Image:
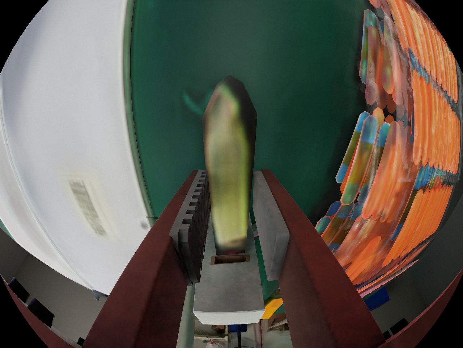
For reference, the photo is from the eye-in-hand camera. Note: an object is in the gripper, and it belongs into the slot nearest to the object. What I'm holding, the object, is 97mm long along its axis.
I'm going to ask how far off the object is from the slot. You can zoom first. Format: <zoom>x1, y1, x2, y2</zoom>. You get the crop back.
<zoom>160, 130, 310, 280</zoom>
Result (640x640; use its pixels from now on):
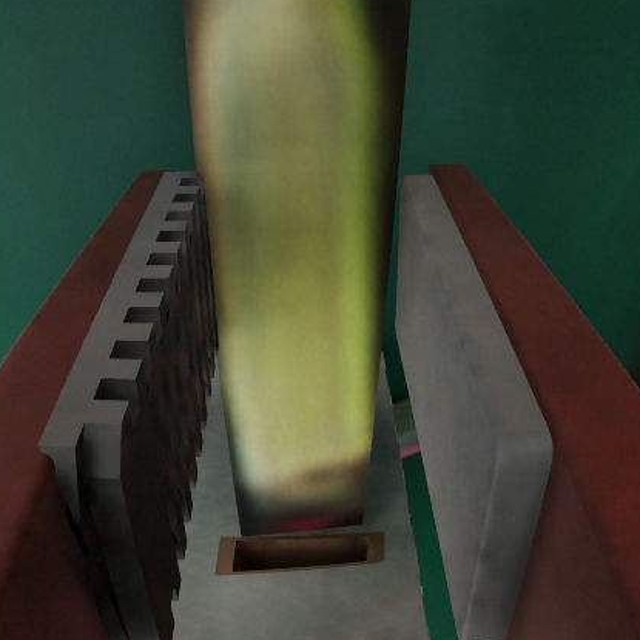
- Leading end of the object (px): (302, 523)
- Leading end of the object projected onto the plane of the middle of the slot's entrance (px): (302, 525)
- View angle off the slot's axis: 32°
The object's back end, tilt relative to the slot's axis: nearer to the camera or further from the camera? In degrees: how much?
Nearer, 1°
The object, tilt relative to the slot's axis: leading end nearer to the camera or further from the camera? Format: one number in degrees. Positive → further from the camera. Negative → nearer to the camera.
1
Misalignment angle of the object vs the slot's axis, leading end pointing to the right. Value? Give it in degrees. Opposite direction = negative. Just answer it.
0
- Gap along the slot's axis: 1 mm
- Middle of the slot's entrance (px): (301, 554)
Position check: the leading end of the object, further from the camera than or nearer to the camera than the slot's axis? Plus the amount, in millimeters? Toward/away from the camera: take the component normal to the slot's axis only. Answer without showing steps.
Further, 5 mm
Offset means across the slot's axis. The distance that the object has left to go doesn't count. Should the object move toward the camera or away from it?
toward
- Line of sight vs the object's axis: 34°
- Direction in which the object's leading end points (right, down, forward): [0.01, 0.86, 0.51]
